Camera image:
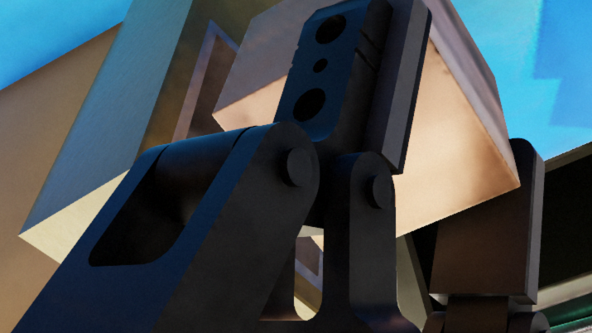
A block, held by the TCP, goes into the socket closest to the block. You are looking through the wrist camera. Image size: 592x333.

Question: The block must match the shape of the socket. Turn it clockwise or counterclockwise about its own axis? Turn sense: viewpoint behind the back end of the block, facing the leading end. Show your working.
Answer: Across its leading end, its midline runs from (233, 60) to (339, 199)
Matched to the socket, that would run from (230, 68) to (340, 191)
So it's rolled about 8° clockwise
=> counterclockwise
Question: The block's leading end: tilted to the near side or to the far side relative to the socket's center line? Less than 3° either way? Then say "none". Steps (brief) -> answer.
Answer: If it were straight, the block would be seen about 61° from end-on
It's seen about 66° from end-on
Its back end leans 66 - 61 = 5° to the far side, so its leading end points to the near side
=> near side
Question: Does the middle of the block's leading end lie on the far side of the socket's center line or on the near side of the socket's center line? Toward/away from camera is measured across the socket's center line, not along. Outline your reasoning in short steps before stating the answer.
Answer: Leading end at (289, 134), socket at (265, 150)
Gap along the axis ≈ 12.7 mm
Pushed straight in, it lands at (251, 154)
Its miss has a component of 14.0 px to the near side
Scale that way ≈ 1.97 px/mm
Offset = 14.0 / 1.97 = 7.1 mm
=> near side
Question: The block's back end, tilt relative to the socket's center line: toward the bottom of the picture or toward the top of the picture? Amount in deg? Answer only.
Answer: 2° down
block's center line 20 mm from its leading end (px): (356, 101)
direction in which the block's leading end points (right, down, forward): [-0.84, 0.42, 0.33]
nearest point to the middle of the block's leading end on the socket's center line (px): (302, 130)
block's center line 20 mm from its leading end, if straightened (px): (352, 98)
